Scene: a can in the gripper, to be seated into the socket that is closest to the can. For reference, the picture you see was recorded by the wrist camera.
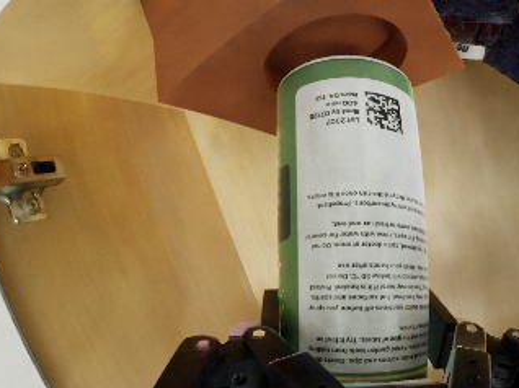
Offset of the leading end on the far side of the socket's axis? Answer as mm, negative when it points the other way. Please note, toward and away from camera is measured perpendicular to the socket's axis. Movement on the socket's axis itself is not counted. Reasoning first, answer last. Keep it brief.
Leading end at (344, 91), socket at (336, 63)
Gap along the axis ≈ 8.3 mm
Pushed straight in, it lands at (340, 78)
Its miss has a component of 16.0 px further from the camera
Scale that way ≈ 1.12 px/mm
Offset = 16.0 / 1.12 = 14.3 mm
Answer: +14.3
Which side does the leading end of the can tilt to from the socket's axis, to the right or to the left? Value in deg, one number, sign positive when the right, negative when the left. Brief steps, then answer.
Leading end at (344, 91)
50 mm back along its center line: (350, 186)
If it were straight, that would be at (372, 184)
The difference has a component of 21.5 px to the left
At about 2.22 px/mm, that's 21.5 / 2.22 = 9.7 mm
Its back end leans asin(9.7 / 50) = 11° that way, so its leading end points to the right
Answer: +11
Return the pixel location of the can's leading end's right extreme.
(410, 87)
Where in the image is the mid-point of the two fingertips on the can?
(346, 302)
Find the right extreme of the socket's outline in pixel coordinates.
(407, 46)
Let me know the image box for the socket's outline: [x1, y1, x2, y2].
[263, 13, 407, 100]
